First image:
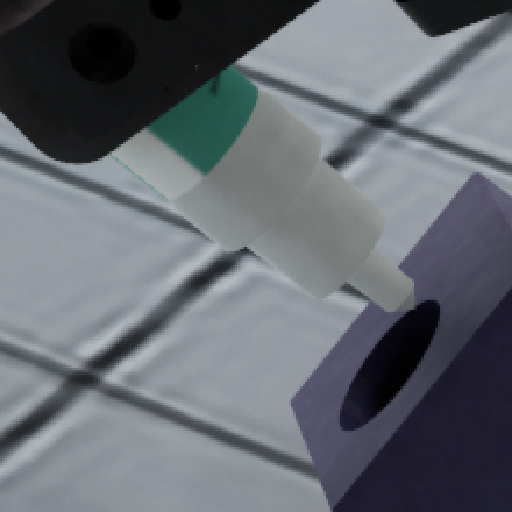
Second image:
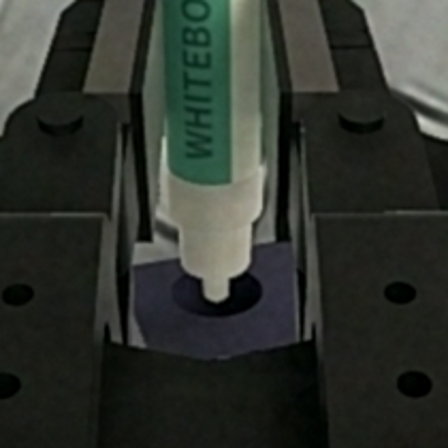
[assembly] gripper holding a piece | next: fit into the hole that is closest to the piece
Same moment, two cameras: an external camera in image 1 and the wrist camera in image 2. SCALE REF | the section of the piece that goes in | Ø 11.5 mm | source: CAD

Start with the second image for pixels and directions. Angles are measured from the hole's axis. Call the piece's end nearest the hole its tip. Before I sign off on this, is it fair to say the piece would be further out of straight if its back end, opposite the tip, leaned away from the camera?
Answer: No
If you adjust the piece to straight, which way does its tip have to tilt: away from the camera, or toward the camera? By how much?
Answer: Toward the camera, 3.0 degrees
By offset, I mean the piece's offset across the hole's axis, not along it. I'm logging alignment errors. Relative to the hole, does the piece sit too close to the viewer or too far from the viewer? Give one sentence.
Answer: It sits too close to the viewer.
